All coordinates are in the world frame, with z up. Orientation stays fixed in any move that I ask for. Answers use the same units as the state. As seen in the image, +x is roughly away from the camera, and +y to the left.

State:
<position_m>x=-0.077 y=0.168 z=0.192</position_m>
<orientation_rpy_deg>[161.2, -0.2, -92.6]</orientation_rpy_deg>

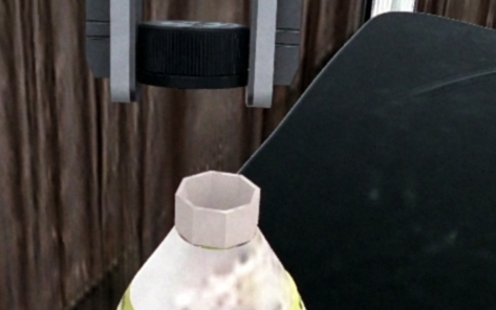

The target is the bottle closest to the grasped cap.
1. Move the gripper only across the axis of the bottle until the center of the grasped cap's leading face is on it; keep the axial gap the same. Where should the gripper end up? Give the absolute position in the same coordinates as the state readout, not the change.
x=-0.078 y=0.160 z=0.192

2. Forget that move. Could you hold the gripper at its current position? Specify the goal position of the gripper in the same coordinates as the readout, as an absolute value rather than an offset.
x=-0.077 y=0.168 z=0.192

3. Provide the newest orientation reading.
[161.2, -0.2, -92.6]
